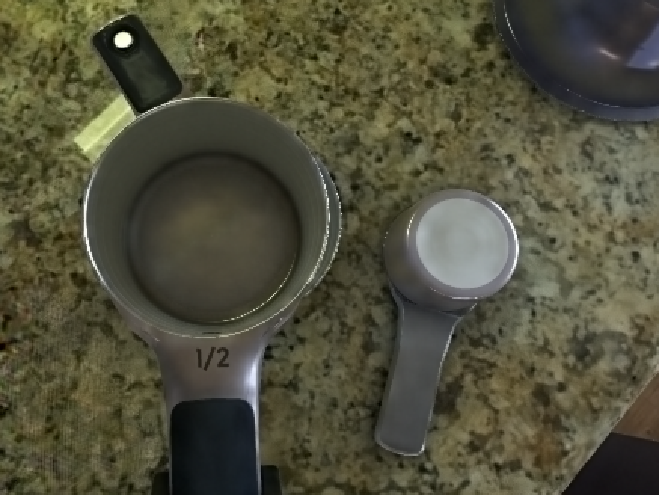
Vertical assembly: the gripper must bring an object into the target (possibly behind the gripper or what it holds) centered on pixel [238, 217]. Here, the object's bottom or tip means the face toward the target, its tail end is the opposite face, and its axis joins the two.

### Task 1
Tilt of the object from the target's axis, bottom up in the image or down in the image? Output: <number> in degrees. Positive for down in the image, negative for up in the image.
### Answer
-3

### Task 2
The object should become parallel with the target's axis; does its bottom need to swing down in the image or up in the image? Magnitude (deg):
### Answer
down, 3 degrees

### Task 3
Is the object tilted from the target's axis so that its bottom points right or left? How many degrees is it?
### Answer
right, 1 degree

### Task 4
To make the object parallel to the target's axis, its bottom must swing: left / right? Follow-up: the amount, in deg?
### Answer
left, 1 degree

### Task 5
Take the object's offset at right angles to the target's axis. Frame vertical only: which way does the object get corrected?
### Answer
Toward the top

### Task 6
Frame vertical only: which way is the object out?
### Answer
Toward the bottom
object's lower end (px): [212, 237]
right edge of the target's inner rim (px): [338, 218]
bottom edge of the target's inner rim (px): [238, 317]
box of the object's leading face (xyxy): [123, 150, 302, 327]
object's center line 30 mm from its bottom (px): [206, 218]
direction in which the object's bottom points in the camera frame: [0.00, 0.10, 1.00]
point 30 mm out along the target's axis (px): [239, 194]
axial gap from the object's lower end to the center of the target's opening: 25.4 mm
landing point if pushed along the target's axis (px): [215, 251]
